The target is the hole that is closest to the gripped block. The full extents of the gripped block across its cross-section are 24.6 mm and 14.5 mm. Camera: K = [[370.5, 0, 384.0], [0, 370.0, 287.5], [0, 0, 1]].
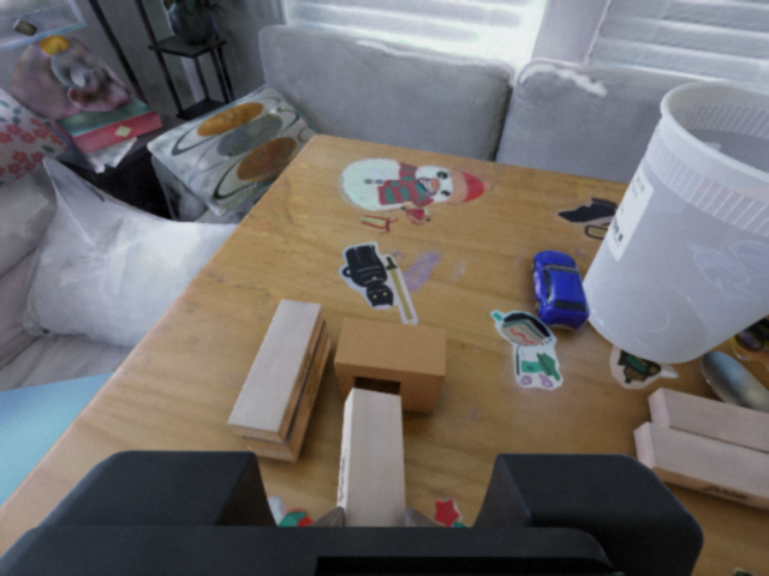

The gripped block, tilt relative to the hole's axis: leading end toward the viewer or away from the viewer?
Away
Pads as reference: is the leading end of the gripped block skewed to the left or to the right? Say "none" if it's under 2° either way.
none
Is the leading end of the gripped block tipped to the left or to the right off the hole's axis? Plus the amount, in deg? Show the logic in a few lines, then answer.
Leading end at (372, 398)
50 mm back along its center line: (370, 513)
If it were straight, that would be at (354, 515)
The difference has a component of 15.8 px to the right
At about 2.51 px/mm, that's 15.8 / 2.51 = 6.3 mm
Its rear end leans asin(6.3 / 50) = 7° that way, so its leading end points to the left
So: Left, 7°
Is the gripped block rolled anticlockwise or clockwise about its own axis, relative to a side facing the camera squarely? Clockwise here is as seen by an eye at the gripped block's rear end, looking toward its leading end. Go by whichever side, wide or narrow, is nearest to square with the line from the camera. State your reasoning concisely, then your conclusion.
Across its leading end, its midline runs from (348, 394) to (396, 402)
Square to the camera, that would run from (347, 398) to (397, 398)
So it's rolled about 17° clockwise
So: Clockwise
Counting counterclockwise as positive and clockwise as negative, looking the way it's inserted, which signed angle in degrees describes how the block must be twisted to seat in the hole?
18°
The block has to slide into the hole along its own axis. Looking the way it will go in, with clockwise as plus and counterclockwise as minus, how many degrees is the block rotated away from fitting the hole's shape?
+18°
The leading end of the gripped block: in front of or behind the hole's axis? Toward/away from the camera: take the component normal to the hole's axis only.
In front
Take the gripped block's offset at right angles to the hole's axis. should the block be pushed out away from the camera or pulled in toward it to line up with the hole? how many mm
pushed out away from the camera, 14.1 mm
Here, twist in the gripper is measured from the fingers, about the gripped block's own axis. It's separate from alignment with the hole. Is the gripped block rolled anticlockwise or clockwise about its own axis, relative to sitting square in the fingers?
Clockwise
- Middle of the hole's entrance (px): (376, 385)
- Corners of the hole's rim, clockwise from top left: (352, 375), (400, 381), (399, 394), (353, 388)
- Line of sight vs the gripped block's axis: 60°
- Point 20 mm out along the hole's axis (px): (370, 421)
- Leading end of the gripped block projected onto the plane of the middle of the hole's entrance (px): (376, 373)
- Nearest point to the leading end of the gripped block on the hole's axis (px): (372, 410)
